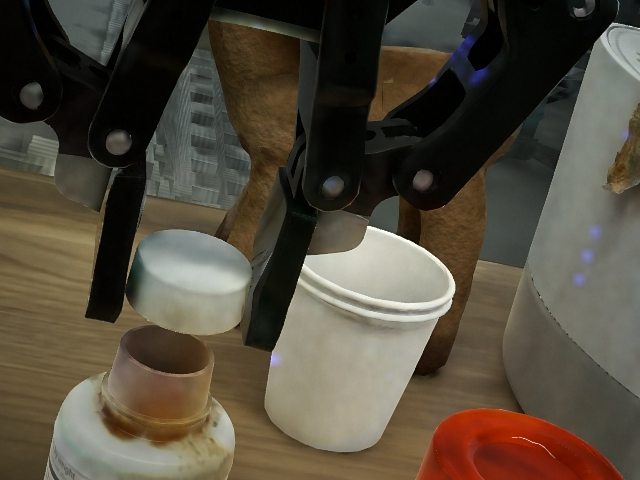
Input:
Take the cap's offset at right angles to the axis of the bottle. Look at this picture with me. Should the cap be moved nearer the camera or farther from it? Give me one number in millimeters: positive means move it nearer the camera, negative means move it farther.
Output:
-2 mm
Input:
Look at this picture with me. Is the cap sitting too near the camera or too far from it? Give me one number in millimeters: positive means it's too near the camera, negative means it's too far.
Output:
+2 mm
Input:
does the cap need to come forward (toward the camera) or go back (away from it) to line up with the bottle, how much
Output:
back, 2 mm
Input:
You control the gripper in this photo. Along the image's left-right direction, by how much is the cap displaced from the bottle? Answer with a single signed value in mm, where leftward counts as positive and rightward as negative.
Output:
-1 mm
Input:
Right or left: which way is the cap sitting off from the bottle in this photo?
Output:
right
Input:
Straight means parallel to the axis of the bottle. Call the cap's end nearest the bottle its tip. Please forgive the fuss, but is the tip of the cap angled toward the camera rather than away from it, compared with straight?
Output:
No
